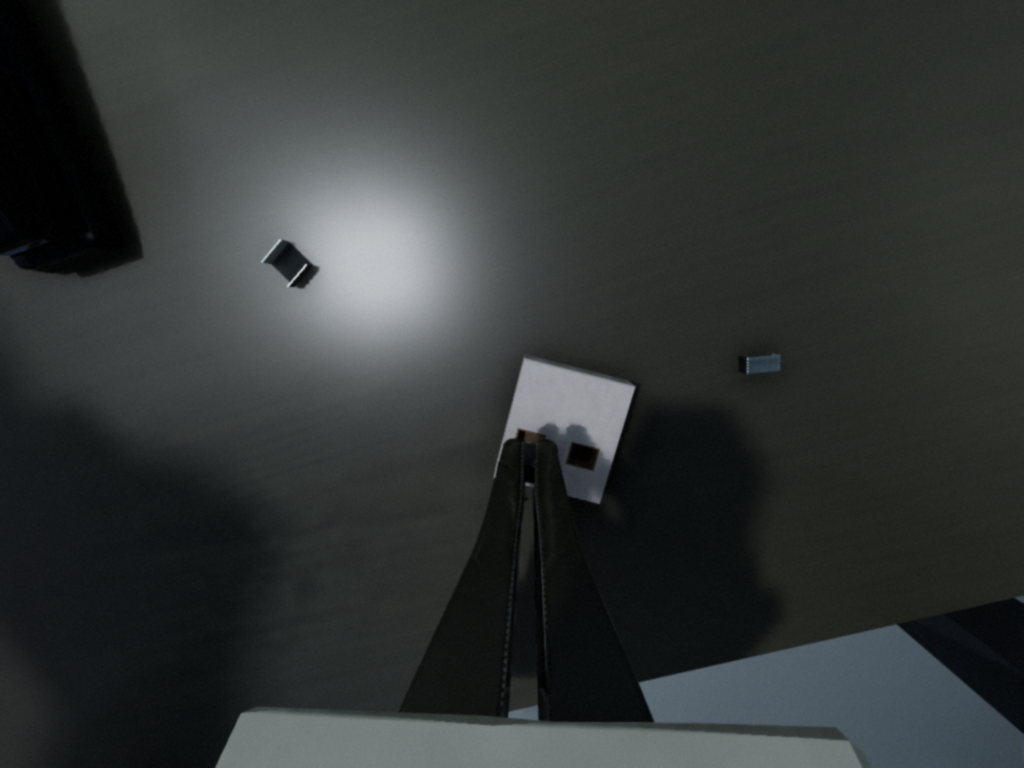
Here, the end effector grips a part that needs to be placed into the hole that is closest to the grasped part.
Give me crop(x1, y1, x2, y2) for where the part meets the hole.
crop(480, 380, 580, 480)
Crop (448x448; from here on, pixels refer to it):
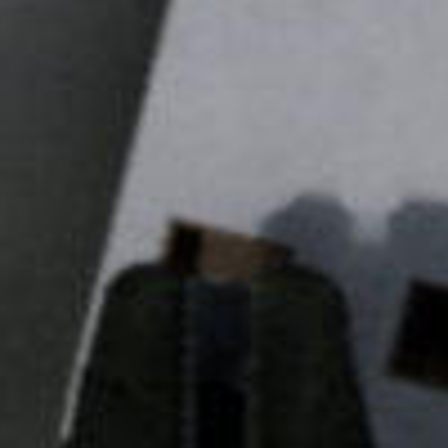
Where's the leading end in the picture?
(221, 314)
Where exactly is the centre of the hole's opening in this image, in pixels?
(219, 281)
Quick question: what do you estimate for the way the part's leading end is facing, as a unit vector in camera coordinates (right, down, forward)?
[0.04, -0.42, 0.91]
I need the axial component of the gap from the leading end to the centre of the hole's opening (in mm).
17.9 mm
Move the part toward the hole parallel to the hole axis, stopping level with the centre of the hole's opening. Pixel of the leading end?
(221, 240)
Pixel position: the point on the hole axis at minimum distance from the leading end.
(220, 360)
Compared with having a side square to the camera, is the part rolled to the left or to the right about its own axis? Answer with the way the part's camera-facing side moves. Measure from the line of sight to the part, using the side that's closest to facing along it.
Right
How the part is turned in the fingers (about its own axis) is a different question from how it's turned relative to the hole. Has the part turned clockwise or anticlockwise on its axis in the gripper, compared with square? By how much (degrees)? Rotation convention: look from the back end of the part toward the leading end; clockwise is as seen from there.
Clockwise, 12°
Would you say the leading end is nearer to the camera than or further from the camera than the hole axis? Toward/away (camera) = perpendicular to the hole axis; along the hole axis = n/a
Nearer
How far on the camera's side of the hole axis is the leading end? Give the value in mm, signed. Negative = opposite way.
3.3
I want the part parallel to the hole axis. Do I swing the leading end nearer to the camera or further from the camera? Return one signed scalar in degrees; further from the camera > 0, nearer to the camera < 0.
15
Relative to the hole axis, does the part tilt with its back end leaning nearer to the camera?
No
